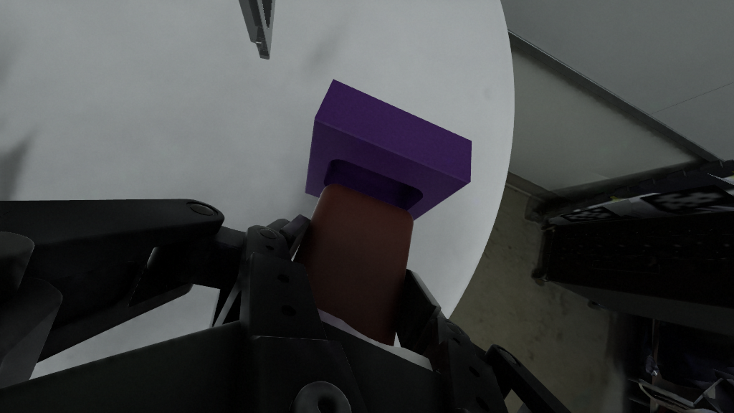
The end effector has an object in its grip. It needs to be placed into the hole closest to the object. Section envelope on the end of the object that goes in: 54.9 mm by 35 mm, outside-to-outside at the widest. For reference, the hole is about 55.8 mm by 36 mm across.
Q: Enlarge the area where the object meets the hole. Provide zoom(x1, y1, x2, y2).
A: zoom(270, 110, 510, 350)
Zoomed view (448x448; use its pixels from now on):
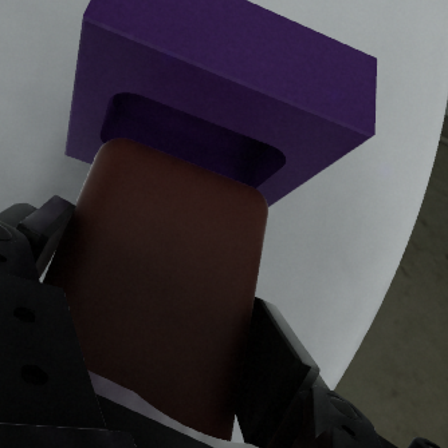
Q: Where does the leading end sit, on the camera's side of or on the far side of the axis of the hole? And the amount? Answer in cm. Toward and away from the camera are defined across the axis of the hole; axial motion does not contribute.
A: 0.8 cm to the far side
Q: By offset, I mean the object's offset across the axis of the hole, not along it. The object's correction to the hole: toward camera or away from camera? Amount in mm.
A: Toward camera, 8 mm.
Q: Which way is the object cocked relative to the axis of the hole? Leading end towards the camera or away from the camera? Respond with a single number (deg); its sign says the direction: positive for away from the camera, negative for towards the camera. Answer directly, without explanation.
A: 2
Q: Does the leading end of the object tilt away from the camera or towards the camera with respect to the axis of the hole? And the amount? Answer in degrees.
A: 2° away
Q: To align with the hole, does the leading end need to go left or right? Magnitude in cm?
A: 0.0 cm
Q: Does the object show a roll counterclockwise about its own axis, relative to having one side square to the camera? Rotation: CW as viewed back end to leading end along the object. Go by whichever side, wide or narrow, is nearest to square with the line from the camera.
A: no
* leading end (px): (180, 179)
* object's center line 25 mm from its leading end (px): (159, 248)
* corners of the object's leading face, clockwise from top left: (118, 129), (266, 187), (229, 218), (104, 171)
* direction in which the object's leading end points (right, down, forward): [0.24, -0.84, 0.49]
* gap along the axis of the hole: 0.7 cm
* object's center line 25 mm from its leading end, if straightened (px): (161, 250)
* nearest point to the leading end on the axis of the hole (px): (184, 167)
